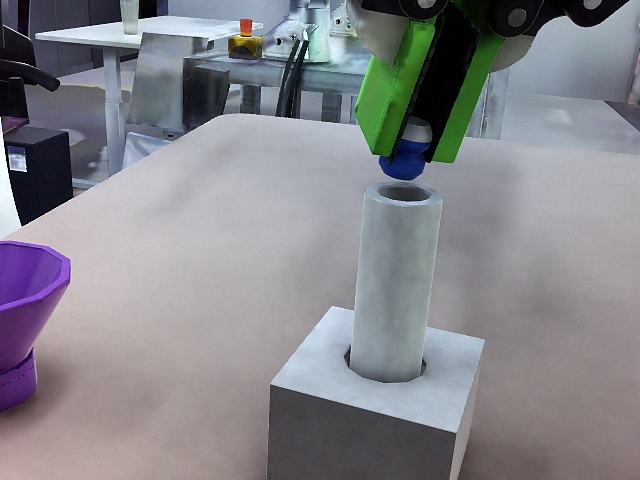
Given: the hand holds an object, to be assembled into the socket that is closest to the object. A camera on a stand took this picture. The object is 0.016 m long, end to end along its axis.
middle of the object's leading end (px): (398, 174)
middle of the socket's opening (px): (403, 192)
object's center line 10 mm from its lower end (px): (407, 140)
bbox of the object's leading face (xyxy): [378, 166, 418, 182]
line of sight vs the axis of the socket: 72.6°
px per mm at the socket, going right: 3.6
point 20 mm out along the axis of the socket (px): (411, 122)
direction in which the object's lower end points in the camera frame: [-0.20, 0.88, 0.42]
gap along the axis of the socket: 4.0 mm
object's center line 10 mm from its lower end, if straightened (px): (402, 139)
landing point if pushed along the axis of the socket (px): (397, 187)

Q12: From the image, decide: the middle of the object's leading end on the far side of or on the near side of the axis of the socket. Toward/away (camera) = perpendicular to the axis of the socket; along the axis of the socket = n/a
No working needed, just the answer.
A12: far side

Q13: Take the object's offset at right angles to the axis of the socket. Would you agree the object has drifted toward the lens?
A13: No

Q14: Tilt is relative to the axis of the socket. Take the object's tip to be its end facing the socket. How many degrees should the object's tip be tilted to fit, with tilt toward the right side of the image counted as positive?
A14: 8.7°
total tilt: 9.0°
